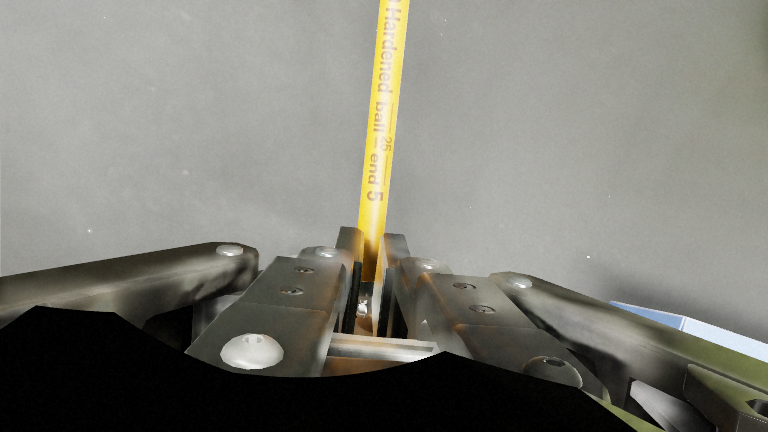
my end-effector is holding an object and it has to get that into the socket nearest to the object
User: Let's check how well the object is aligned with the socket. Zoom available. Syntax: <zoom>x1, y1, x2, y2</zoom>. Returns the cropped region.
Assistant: <zoom>280, 220, 420, 360</zoom>
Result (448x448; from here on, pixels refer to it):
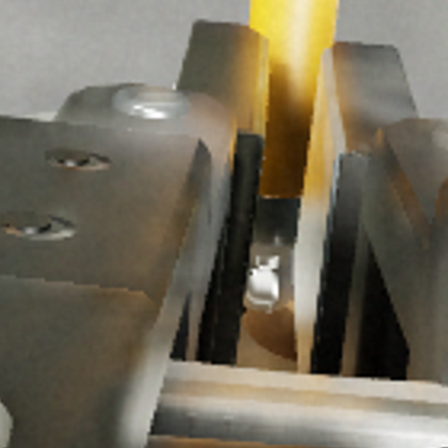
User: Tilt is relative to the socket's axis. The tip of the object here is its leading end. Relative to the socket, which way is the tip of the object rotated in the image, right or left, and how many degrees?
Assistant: Right, 11 degrees
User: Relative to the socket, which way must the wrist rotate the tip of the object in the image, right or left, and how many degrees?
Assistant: Left, 11 degrees
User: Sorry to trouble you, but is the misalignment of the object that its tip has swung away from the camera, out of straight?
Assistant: No
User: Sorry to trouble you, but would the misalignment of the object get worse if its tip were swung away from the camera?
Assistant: No
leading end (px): [263, 304]
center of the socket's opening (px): [293, 329]
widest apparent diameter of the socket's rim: 104 px
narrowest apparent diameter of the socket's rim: 58 px
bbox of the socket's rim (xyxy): [243, 298, 343, 362]
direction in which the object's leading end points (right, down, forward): [-0.10, 0.98, 0.16]
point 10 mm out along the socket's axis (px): [322, 238]
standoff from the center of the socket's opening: 2 mm
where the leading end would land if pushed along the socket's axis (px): [258, 318]
